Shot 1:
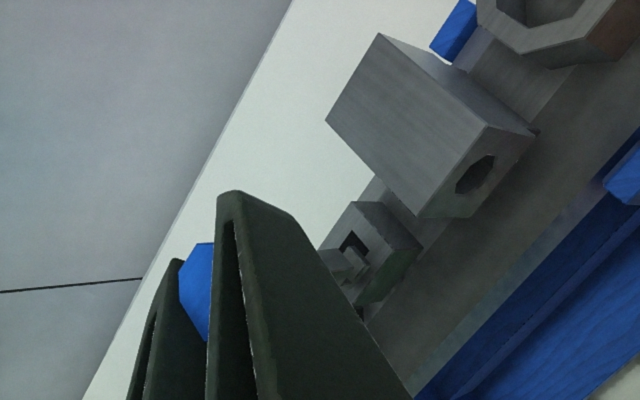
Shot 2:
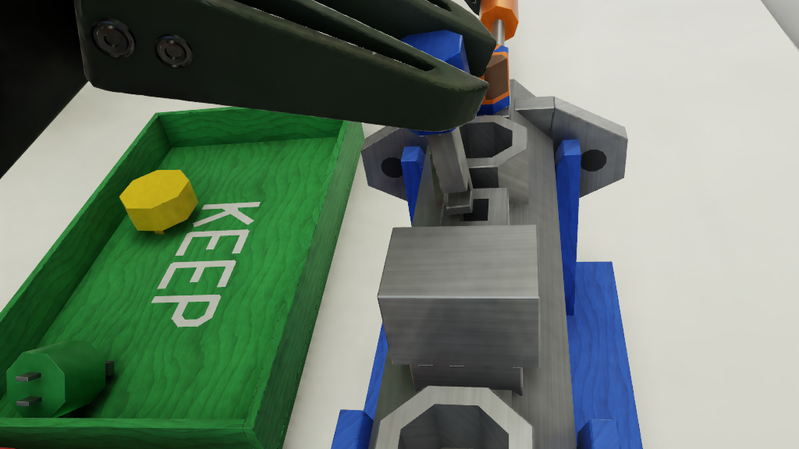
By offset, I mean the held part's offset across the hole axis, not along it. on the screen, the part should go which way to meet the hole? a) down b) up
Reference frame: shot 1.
b

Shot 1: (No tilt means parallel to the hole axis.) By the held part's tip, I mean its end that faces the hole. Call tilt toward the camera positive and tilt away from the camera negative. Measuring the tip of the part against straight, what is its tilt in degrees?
-7°

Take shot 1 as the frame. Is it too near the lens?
Yes
